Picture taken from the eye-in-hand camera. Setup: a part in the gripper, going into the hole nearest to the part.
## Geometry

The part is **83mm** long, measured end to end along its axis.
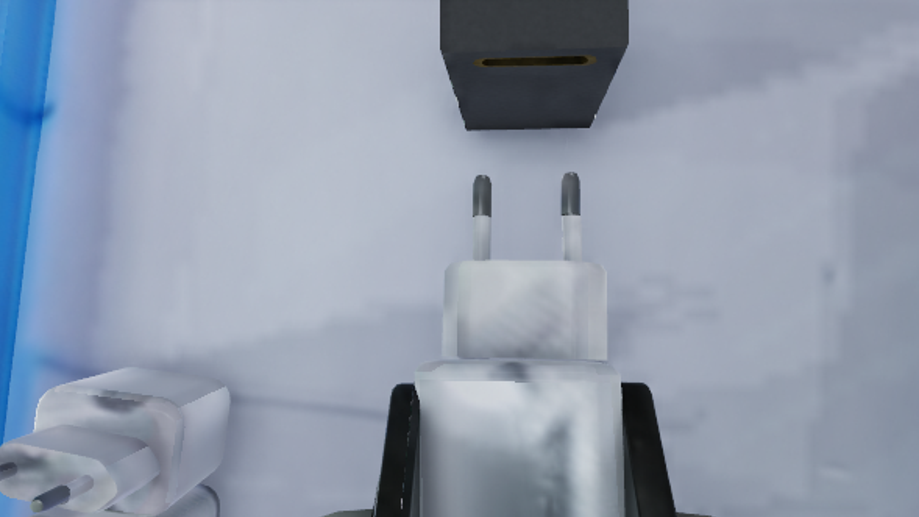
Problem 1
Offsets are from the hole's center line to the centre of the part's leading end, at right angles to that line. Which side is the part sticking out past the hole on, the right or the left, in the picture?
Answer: left
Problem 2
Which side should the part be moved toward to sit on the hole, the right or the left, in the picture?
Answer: right
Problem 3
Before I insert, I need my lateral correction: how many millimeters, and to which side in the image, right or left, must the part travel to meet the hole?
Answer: 2.1 mm, right
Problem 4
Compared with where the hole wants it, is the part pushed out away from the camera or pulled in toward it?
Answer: Pulled in
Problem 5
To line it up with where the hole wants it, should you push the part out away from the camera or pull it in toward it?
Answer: Push out
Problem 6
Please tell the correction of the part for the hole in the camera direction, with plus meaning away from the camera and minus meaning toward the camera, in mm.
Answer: +10.0 mm
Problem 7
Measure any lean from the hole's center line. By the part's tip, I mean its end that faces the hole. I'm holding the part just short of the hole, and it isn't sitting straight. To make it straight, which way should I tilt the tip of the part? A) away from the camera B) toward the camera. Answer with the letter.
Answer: B
